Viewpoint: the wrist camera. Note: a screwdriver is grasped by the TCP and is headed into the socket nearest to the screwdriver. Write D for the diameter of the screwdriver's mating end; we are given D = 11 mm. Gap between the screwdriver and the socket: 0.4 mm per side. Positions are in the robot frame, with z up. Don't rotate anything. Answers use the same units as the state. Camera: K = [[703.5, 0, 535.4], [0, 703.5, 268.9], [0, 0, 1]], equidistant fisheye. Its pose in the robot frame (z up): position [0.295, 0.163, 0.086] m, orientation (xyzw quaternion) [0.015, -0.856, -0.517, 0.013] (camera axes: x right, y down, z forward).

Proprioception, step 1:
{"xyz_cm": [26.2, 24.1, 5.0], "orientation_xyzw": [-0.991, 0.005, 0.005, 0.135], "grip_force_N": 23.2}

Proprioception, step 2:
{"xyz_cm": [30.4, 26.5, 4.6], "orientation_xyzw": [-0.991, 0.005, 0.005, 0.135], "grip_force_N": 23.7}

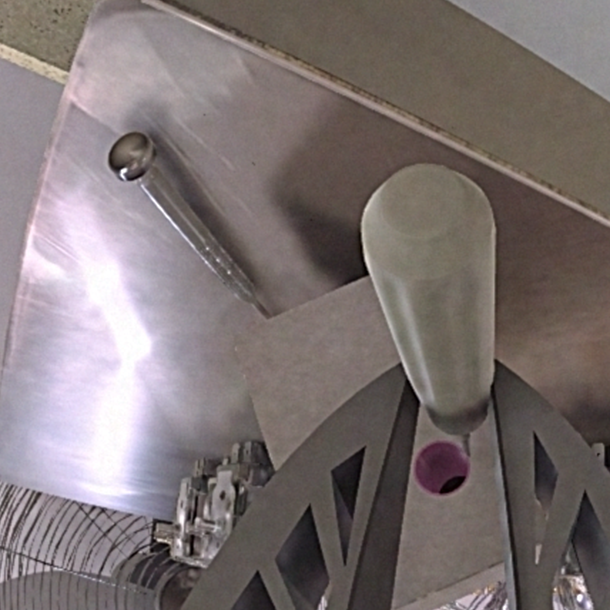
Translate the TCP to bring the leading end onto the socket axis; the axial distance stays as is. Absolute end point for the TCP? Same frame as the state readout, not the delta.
[31.0, 26.5, 4.9]
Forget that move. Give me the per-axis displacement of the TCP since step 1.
[4.2, 2.4, -0.4]
